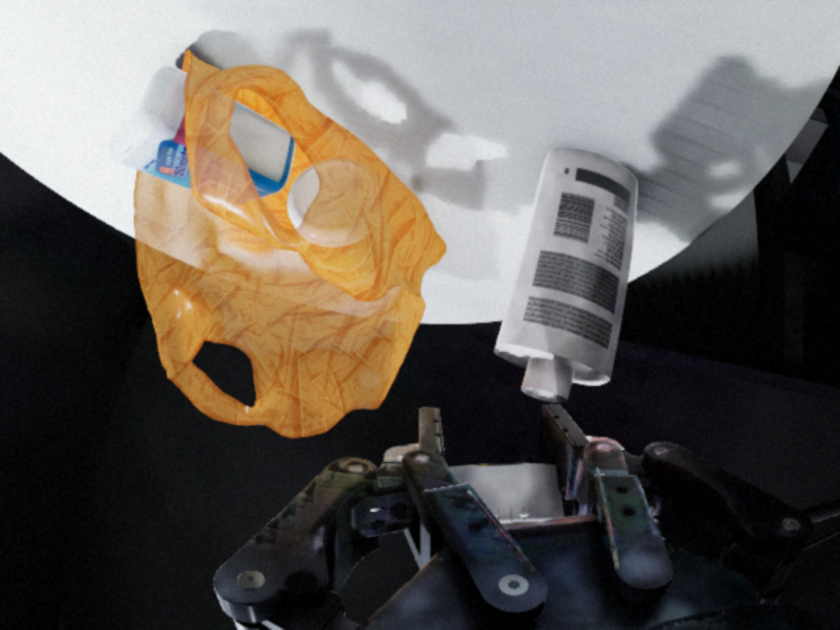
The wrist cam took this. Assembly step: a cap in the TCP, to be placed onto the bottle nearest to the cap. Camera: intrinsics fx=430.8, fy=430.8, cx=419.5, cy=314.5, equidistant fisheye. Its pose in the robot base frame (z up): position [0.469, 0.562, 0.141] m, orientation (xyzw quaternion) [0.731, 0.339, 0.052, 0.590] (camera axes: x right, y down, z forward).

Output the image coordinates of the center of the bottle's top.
(543, 395)
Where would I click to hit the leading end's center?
(495, 474)
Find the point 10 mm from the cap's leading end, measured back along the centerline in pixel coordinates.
(496, 500)
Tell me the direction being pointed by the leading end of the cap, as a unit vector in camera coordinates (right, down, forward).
[0.01, -0.80, 0.59]
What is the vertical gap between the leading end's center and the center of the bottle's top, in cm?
3.3
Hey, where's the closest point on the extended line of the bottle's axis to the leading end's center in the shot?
(518, 481)
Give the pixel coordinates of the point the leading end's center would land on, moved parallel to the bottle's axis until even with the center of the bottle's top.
(520, 391)
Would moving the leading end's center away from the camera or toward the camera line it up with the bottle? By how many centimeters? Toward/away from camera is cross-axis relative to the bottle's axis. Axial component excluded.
Unclear from this view: probably between 1.1 cm toward and 0.1 cm toward. I'd look again from closer, or from another side.
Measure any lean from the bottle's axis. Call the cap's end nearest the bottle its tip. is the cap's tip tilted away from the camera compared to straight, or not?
yes
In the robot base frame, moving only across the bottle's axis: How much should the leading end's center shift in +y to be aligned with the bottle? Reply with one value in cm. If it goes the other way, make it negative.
0.9
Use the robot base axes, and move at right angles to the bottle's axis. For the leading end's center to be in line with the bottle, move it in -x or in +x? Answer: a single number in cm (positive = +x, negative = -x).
0.4
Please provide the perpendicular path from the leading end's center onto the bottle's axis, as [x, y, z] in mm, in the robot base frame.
[3.6, 8.7, 0.0]
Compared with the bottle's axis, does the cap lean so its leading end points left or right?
Left
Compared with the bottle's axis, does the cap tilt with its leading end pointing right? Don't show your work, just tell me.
No
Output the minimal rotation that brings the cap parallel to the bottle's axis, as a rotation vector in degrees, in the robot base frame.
[25, -3, 0]
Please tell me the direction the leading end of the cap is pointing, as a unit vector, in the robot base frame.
[-0.06, -0.42, -0.90]
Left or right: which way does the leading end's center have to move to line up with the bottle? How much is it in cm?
0.9 cm right
